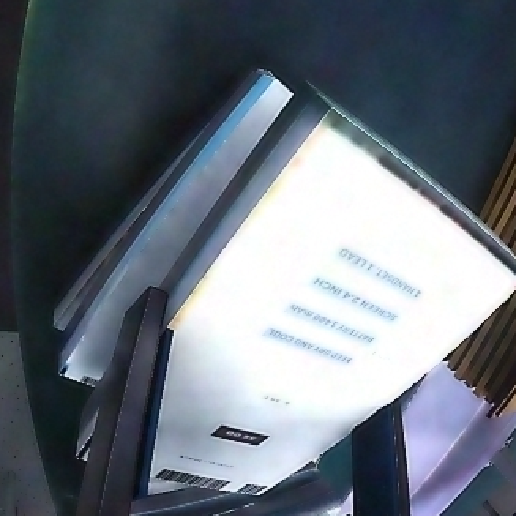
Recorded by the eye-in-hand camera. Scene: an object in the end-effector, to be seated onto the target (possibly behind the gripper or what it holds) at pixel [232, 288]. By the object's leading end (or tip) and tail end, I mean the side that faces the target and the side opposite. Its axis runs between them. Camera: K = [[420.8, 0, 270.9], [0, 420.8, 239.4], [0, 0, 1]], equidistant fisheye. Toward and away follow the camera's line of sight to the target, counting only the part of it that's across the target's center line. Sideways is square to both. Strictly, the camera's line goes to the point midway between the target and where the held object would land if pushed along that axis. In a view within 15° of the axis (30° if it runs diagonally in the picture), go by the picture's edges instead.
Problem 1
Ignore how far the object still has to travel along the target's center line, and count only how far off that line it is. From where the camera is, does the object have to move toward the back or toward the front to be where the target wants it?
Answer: back
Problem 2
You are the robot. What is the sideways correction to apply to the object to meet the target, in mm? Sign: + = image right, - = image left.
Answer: -2.8 mm
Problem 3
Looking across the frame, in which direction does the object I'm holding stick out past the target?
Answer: To the right.
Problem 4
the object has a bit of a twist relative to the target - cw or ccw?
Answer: ccw
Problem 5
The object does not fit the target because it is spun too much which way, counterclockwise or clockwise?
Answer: counterclockwise
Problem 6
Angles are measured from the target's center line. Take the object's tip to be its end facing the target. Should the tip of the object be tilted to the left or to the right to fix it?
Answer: The tip should be tilted to the left.
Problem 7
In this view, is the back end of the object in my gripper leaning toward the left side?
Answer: Yes
